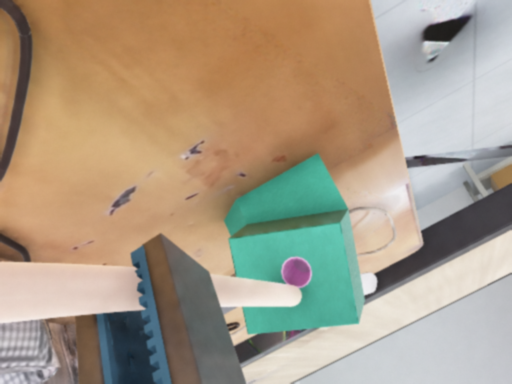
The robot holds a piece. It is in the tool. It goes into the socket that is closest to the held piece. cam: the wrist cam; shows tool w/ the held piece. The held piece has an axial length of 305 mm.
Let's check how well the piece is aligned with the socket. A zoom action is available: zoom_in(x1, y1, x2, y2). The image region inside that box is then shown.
zoom_in(240, 240, 350, 350)
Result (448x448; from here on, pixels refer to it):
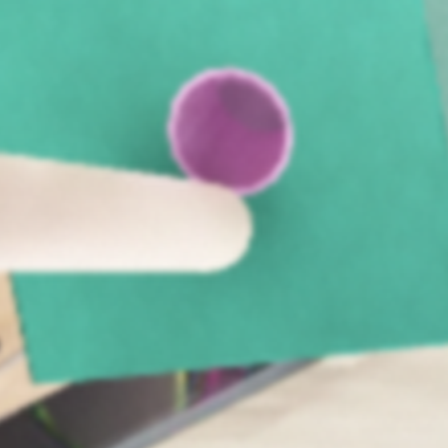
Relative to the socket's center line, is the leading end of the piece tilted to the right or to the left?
Right
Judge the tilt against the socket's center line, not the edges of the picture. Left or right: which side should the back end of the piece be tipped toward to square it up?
Right
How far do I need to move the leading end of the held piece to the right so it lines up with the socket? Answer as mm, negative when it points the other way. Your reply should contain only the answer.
0
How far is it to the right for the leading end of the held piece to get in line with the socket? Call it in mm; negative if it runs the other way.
0
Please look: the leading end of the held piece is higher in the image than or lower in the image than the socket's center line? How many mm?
Lower, 9 mm
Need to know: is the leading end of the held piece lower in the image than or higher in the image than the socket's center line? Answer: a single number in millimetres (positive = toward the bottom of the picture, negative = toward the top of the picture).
9
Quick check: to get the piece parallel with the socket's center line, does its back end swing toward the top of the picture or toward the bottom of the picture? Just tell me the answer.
Down
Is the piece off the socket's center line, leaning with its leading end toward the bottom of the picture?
Yes
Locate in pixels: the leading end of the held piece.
(209, 226)
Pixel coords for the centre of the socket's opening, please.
(230, 132)
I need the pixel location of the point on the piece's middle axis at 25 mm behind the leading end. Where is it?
(158, 229)
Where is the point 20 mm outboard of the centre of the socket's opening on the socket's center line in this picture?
(198, 178)
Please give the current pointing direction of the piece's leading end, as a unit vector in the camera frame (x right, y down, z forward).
[0.30, 0.15, 0.94]
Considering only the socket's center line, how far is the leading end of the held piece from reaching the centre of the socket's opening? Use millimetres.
11 mm
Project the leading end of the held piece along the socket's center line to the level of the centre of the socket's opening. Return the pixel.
(226, 199)
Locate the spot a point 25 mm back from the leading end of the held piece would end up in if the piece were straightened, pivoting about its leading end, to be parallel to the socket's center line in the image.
(167, 295)
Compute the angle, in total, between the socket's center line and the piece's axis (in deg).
18°
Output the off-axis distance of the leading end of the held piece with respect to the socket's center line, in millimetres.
9 mm
